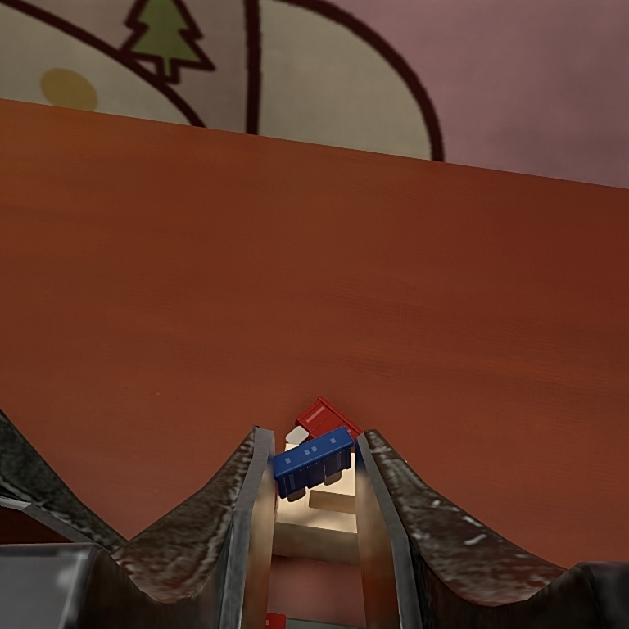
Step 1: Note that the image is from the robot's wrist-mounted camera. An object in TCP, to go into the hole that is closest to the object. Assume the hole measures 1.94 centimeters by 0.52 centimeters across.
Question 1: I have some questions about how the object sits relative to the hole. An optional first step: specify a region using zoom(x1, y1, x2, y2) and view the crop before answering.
zoom(150, 359, 420, 629)
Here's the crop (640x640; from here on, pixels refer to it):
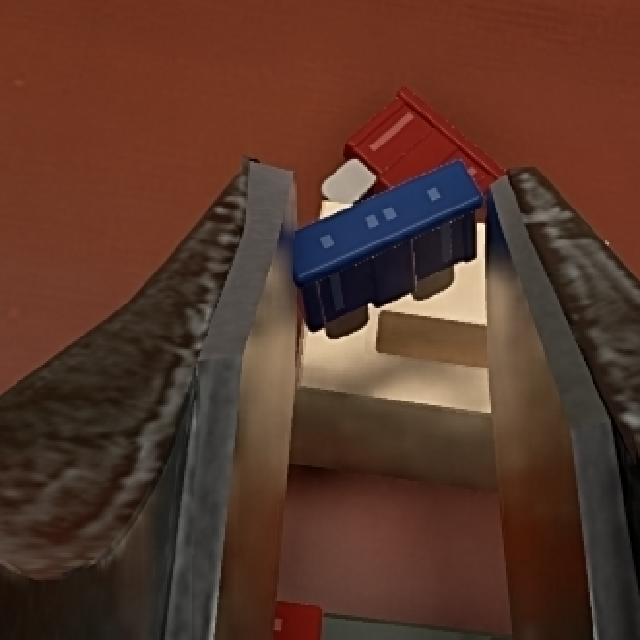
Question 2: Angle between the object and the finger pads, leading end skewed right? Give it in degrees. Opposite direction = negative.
4.2
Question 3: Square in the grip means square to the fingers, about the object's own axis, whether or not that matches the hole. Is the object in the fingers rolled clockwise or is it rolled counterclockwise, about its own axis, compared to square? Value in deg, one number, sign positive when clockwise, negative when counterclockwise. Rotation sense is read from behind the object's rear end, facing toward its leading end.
-24.8
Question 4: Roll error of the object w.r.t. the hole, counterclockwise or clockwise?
counterclockwise
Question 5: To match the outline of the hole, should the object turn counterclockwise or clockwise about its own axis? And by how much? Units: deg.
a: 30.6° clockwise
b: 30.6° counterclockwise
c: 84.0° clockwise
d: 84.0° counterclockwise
a
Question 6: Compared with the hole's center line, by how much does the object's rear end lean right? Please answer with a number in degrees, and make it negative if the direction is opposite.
-9.6
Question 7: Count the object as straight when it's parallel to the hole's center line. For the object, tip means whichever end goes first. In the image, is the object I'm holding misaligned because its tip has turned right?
Yes
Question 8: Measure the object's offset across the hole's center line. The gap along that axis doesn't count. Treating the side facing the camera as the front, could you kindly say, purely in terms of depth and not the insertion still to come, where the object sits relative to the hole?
In front of it
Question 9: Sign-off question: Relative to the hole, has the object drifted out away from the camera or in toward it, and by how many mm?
In toward the camera, 7.3 mm
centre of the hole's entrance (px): [462, 343]
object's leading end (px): [391, 312]
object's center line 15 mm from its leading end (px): [383, 241]
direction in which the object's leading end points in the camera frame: [0.05, 0.65, 0.76]
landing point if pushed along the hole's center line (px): [373, 376]
